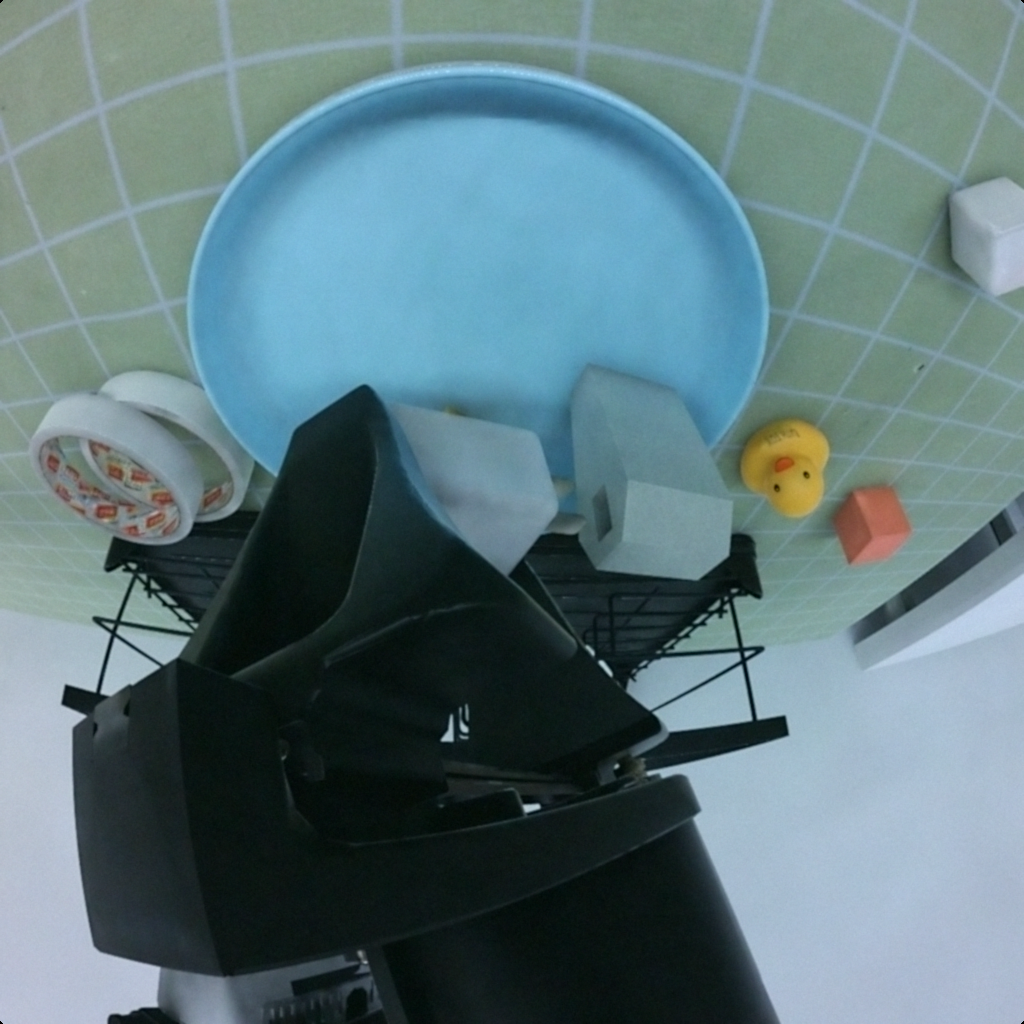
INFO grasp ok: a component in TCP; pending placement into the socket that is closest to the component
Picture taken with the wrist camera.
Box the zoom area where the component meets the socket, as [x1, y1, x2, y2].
[410, 330, 730, 650]
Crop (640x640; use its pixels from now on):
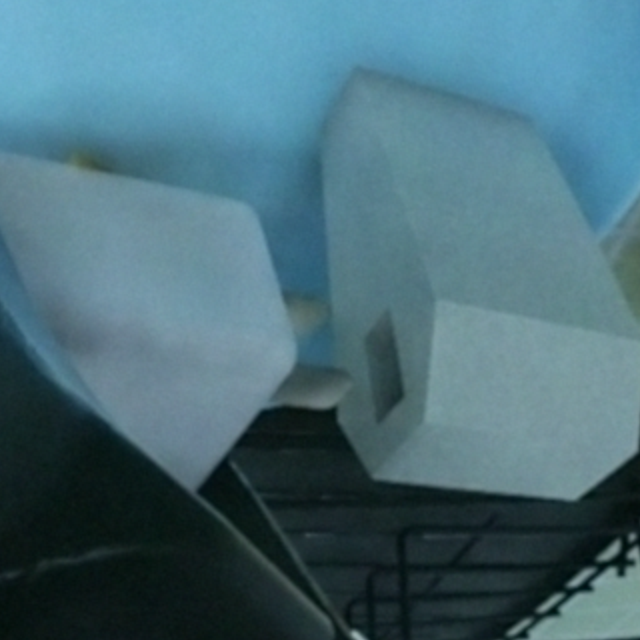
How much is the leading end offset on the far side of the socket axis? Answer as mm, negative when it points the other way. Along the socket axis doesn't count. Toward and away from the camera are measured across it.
0.6
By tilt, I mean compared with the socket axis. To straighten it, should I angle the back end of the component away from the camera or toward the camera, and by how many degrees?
Away from the camera, 9 degrees
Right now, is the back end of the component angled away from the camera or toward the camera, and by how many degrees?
Toward the camera, 9 degrees
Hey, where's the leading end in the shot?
[332, 353]
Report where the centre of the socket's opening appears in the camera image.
[383, 365]
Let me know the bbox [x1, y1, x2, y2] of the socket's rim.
[363, 305, 405, 427]
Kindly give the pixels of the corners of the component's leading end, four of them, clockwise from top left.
[332, 299], [359, 378], [332, 410], [308, 331]
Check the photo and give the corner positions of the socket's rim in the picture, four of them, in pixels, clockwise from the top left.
[389, 305], [405, 396], [377, 427], [363, 338]
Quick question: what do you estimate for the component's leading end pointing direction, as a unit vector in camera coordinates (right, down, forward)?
[0.89, 0.13, 0.43]
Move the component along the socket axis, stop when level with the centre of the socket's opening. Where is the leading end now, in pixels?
[382, 362]
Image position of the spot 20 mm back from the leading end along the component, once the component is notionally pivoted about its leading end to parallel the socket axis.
[194, 331]
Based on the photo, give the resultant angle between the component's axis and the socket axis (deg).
9°
